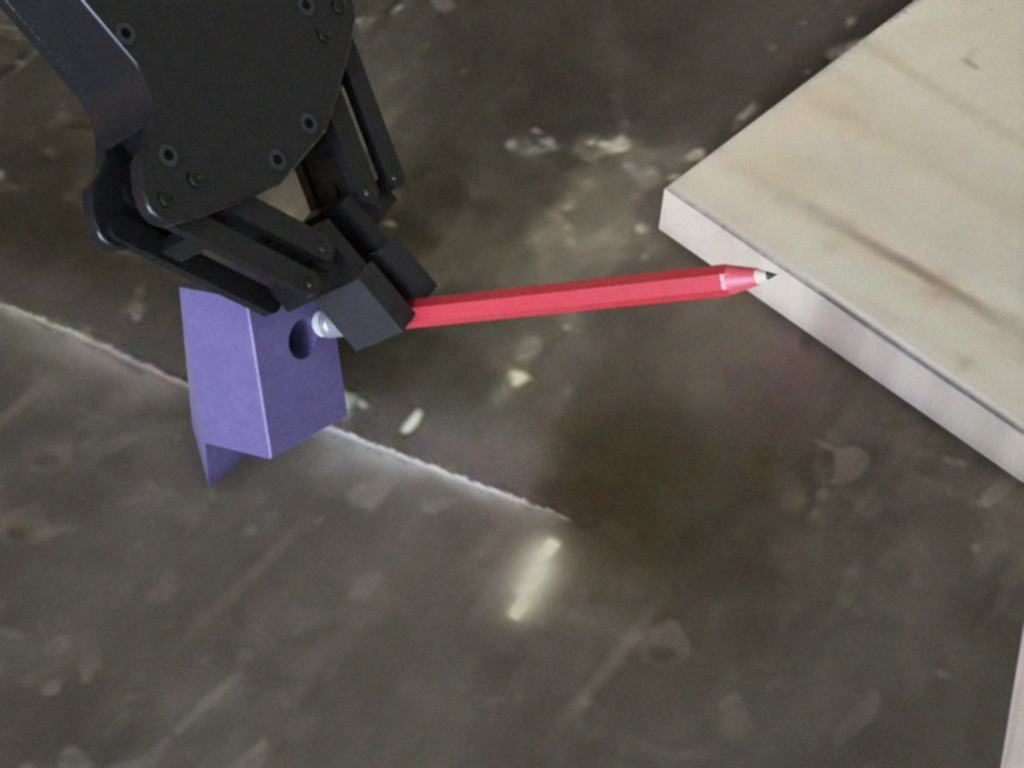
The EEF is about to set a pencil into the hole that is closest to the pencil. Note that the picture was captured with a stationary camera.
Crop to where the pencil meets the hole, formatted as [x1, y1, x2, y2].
[230, 250, 370, 390]
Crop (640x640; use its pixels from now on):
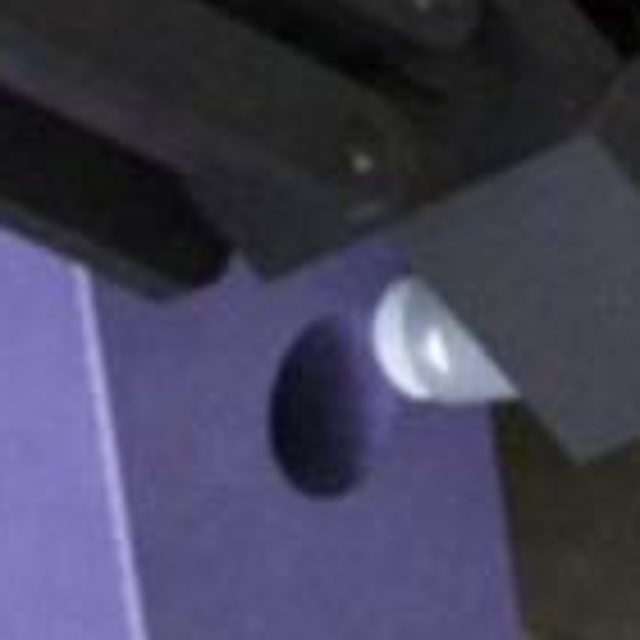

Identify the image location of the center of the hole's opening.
(333, 405)

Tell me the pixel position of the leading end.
(404, 337)

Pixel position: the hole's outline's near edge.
(270, 393)

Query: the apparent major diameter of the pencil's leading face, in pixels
123 px

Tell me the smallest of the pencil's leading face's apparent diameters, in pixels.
81 px

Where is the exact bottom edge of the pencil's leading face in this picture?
(403, 399)

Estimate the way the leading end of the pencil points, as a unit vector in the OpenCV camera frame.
[-0.81, 0.07, 0.59]

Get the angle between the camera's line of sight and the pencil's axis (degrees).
49.3°

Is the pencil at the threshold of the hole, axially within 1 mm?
Yes

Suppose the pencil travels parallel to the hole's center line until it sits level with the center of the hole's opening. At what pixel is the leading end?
(395, 335)

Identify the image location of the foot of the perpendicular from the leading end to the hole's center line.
(343, 407)

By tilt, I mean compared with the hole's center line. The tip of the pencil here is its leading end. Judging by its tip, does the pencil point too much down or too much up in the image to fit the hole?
down

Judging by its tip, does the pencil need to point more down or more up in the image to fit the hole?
up

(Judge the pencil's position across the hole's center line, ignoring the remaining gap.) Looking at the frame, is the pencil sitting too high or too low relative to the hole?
Too high

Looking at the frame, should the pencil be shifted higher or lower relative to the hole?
Lower

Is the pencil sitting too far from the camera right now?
Yes

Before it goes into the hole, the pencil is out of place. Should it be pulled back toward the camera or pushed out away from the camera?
Pulled back
